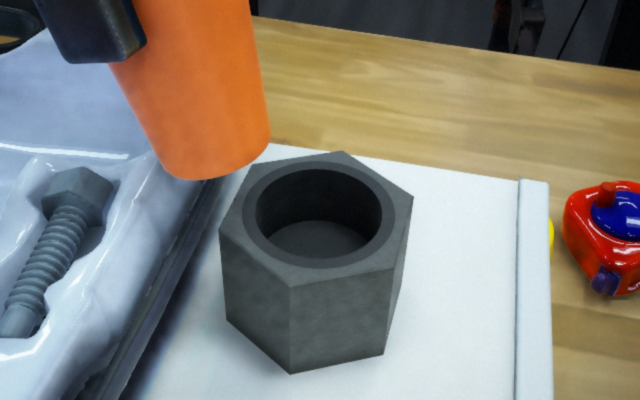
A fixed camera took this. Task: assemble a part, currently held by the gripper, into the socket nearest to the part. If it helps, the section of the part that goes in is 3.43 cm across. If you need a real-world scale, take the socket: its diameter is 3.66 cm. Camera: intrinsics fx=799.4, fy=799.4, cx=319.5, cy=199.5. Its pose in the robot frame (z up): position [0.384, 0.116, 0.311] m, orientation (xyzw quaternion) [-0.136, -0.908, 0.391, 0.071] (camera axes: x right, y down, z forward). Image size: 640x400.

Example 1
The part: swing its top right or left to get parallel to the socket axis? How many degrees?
Right, 13°
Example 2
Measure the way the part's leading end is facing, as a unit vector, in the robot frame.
[-0.18, 0.21, -0.96]
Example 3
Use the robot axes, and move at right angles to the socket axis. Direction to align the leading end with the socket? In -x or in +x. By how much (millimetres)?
-x, 26.4 mm
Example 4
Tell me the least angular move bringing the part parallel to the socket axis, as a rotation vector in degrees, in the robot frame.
[-12, -10, 0]
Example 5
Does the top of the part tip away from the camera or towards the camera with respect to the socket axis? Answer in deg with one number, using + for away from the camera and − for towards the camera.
+9
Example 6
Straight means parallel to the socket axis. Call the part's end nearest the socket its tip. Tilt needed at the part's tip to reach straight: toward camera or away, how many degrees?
Away, 9°
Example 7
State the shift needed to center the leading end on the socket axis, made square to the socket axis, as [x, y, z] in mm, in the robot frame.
[-26.4, 6.6, 0.0]
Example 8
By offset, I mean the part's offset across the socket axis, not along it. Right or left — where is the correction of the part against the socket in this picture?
Right
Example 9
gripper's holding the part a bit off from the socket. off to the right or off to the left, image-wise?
to the left
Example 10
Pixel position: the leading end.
[217, 149]
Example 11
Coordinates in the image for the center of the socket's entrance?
[318, 211]
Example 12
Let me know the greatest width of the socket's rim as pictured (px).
127 px
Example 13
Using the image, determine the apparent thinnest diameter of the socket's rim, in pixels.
89 px
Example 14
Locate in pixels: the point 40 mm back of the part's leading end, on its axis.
[169, 7]
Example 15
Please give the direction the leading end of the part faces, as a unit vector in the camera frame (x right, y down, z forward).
[0.21, 0.80, 0.56]
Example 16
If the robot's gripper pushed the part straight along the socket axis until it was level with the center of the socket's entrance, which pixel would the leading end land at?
[222, 213]
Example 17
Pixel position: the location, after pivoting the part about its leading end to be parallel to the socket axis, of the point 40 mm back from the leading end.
[206, 14]
